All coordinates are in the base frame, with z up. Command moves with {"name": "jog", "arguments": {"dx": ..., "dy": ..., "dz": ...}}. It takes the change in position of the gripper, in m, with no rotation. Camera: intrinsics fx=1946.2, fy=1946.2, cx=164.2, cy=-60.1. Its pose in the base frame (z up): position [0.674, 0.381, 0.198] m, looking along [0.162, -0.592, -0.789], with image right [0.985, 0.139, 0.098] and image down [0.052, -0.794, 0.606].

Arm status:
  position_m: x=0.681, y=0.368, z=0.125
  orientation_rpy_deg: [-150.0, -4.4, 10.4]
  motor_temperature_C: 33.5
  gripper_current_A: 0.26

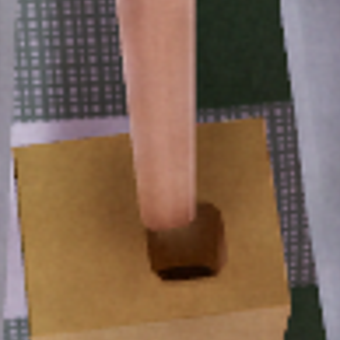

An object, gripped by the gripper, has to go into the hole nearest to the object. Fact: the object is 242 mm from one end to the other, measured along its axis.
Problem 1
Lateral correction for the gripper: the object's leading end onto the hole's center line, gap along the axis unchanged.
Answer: {"name": "jog", "arguments": {"dx": 0.002, "dy": -0.001, "dz": 0.003}}
